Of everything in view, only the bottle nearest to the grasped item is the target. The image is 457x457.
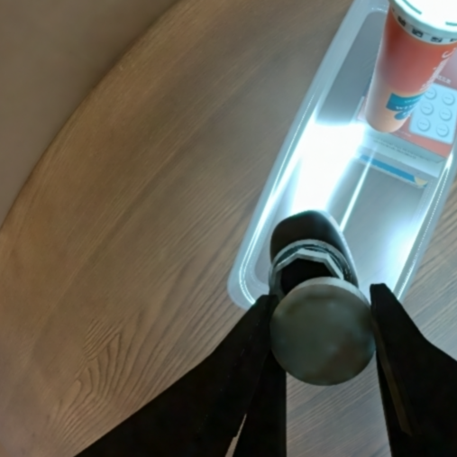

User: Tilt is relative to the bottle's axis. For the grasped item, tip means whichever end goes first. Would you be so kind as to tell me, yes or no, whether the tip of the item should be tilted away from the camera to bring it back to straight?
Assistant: No
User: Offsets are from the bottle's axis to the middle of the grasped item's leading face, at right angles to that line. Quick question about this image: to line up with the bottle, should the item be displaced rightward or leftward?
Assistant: It should be displaced leftward.
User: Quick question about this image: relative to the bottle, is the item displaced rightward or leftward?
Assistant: It's displaced rightward.
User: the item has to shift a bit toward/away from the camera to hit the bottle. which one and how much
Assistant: toward, 8 mm
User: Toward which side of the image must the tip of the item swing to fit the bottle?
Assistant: Left
